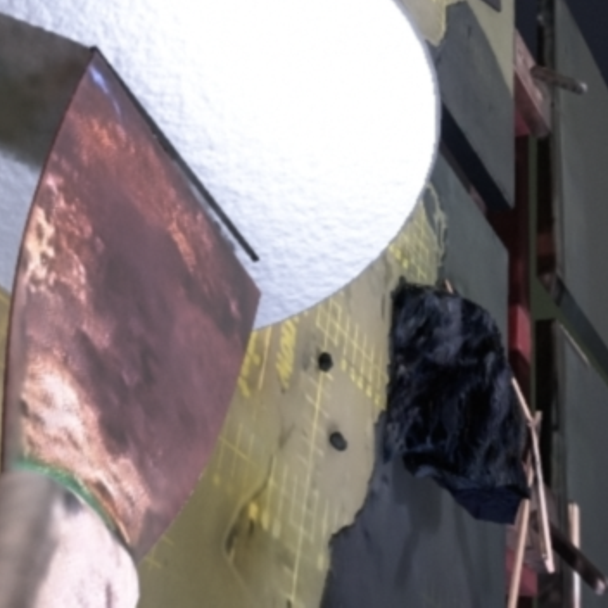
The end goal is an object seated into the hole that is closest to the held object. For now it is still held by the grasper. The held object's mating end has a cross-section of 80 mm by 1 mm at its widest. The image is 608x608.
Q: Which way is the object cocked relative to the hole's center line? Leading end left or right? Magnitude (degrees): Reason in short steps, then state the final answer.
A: Leading end at (182, 178)
50 mm back along its center line: (137, 307)
If it were straight, that would be at (199, 317)
The difference has a component of 60.1 px left
At about 4.77 px/mm, that's 60.1 / 4.77 = 12.6 mm
Its back end leans asin(12.6 / 50) = 15° that way, so its leading end points right
So: 15° right
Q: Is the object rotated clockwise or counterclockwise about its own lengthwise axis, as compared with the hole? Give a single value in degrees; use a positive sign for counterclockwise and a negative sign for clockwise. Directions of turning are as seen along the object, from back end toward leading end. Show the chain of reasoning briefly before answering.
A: Across its leading end, its midline runs from (94, 50) to (260, 292)
Matched to the hole, that would run from (95, 49) to (259, 293)
So it's rolled about 1° counterclockwise
So: 1
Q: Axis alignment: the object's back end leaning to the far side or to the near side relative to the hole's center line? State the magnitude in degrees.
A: 4° to the near side
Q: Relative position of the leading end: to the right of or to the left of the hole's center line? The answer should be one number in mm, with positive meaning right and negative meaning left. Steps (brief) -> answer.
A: Leading end at (182, 178), hole at (181, 162)
Gap along the axis ≈ 7.0 mm
Pushed straight in, it lands at (180, 163)
Its miss has a component of 0.9 px left
Scale that way ≈ 3.88 px/mm
Offset = 0.9 / 3.88 = 0.2 mm
So: -0.2
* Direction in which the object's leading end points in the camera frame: [0.25, -0.55, 0.80]
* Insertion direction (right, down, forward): [-0.01, -0.59, 0.81]
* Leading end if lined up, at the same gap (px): (183, 178)
